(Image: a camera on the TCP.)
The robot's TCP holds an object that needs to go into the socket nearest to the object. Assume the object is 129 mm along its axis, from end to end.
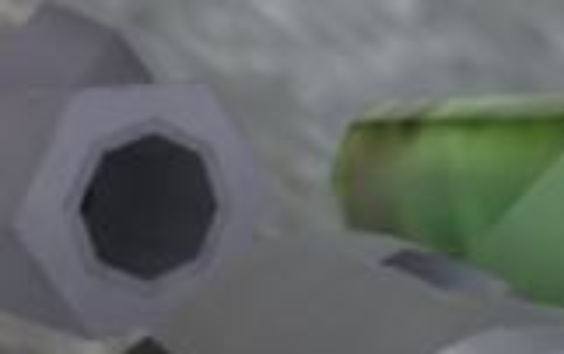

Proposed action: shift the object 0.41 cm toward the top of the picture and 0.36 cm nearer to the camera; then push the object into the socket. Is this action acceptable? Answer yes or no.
No. That move goes the wrong way. Swing the object's rear end 4° nearer to the camera, pivoting on its leading end. Shift the object 0.41 cm toward the bottom of the picture and 0.36 cm nearer to the camera. Then slide it straight in.
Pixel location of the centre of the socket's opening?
(151, 206)
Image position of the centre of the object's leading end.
(381, 179)
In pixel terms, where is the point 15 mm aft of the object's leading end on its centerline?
(511, 184)
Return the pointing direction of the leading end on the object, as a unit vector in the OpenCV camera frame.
[-0.69, 0.05, 0.72]
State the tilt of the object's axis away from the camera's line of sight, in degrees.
40°
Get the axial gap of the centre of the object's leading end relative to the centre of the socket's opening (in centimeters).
3.50 cm
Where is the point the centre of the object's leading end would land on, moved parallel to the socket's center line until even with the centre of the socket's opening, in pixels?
(187, 169)
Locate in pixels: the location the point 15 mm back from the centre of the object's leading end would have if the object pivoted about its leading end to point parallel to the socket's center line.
(500, 185)
